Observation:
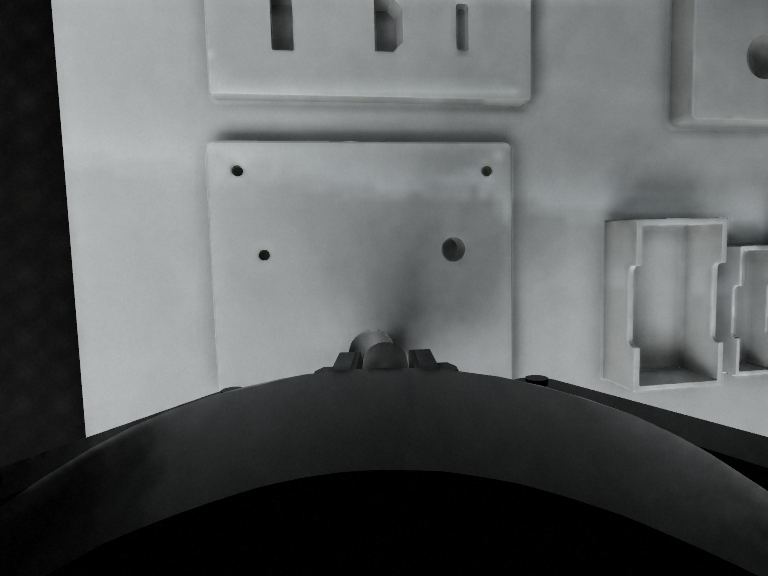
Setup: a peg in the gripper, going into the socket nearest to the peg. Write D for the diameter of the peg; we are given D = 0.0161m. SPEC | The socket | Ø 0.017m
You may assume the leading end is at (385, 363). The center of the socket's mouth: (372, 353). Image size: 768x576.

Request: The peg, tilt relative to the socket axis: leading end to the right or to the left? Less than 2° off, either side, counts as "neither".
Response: Right
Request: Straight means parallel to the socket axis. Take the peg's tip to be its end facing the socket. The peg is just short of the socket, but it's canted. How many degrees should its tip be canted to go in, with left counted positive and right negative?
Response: +9°
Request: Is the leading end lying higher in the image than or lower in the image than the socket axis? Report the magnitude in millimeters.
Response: 3 mm lower
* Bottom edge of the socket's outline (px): (372, 375)
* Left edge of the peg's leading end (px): (363, 362)
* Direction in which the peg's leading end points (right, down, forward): [0.00, -0.16, 0.99]
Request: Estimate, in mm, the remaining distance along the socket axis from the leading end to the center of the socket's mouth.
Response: Unclear from nearly end-on: roughly 0 to 18 mm. A side view would settle it.
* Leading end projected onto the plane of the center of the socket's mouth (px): (382, 359)
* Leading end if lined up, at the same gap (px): (374, 356)
